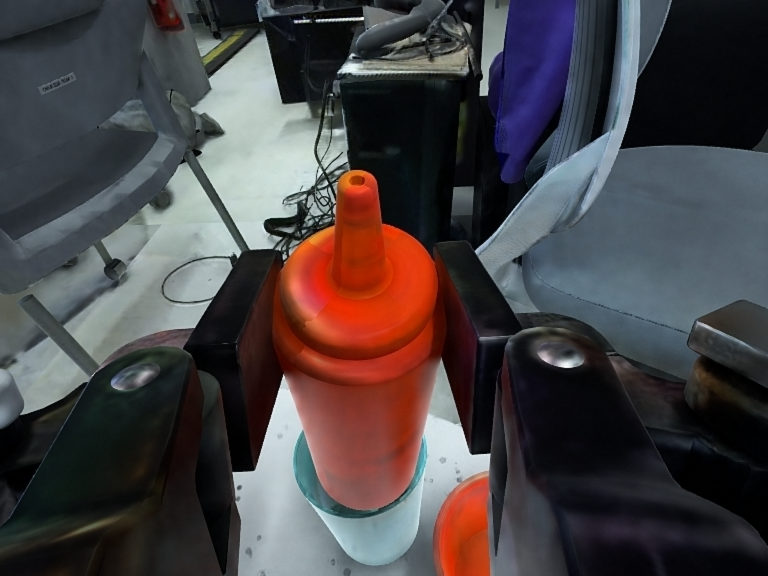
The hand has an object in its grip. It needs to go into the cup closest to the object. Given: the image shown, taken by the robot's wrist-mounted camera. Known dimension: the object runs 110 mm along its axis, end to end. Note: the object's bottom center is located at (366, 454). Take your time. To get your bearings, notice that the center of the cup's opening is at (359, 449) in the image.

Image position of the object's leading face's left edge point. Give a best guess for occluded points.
(315, 468)

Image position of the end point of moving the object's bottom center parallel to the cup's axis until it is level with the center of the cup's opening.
(369, 469)

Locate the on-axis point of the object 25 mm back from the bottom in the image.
(366, 431)

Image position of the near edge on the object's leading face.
(378, 509)

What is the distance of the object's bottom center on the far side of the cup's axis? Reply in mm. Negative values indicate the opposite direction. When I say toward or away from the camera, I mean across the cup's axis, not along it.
-8.1

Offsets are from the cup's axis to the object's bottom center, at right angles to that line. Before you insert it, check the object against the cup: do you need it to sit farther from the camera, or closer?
Farther

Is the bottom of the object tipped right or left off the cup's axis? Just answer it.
left

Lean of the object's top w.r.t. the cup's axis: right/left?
right

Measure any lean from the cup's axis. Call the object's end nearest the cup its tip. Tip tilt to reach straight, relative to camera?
14° toward the camera.

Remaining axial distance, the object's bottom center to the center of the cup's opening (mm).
9.9 mm
